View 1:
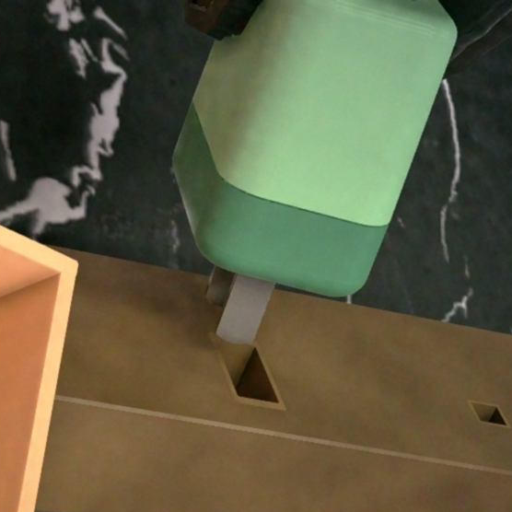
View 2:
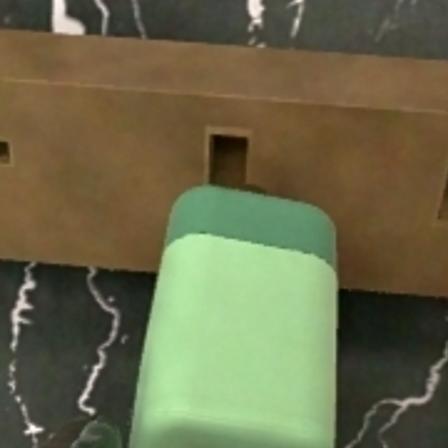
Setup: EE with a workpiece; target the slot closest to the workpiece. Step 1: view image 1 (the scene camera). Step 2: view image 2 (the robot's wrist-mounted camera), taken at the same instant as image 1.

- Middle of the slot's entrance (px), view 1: (246, 370)
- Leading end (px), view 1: (225, 323)
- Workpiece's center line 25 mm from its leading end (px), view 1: (278, 182)
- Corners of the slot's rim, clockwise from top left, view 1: (214, 338), (255, 346), (279, 403), (237, 396)
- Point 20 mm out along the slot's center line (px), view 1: (294, 267)
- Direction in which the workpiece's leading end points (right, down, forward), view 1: [-0.31, 0.88, 0.37]
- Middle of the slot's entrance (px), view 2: (227, 169)
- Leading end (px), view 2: (242, 211)
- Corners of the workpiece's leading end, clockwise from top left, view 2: (233, 180), (267, 186), (251, 240), (219, 233)
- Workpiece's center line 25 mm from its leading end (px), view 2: (233, 310)
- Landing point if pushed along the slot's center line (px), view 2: (243, 199)
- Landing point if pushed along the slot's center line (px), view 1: (216, 343)

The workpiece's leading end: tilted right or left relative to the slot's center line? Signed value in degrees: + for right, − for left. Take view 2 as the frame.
-1

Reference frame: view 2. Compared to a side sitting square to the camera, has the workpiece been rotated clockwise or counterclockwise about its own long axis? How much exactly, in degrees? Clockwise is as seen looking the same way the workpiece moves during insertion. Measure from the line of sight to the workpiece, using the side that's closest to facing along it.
8° clockwise

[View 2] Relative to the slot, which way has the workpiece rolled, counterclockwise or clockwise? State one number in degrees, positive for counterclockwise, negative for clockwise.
-9

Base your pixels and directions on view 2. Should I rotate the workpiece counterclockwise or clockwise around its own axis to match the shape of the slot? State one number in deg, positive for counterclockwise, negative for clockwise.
9

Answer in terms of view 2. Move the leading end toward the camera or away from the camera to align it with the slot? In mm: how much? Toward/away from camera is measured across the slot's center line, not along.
6 mm toward

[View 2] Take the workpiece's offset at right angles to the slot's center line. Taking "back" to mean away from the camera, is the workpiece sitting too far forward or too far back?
too far back

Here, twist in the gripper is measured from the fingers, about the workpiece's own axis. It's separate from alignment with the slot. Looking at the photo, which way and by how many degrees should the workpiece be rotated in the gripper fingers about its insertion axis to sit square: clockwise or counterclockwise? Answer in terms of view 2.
counterclockwise, 9°

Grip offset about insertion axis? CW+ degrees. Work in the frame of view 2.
+9°

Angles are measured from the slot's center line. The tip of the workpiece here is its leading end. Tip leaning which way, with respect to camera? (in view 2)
Toward the camera.

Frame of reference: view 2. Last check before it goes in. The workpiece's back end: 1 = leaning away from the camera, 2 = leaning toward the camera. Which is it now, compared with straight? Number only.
1
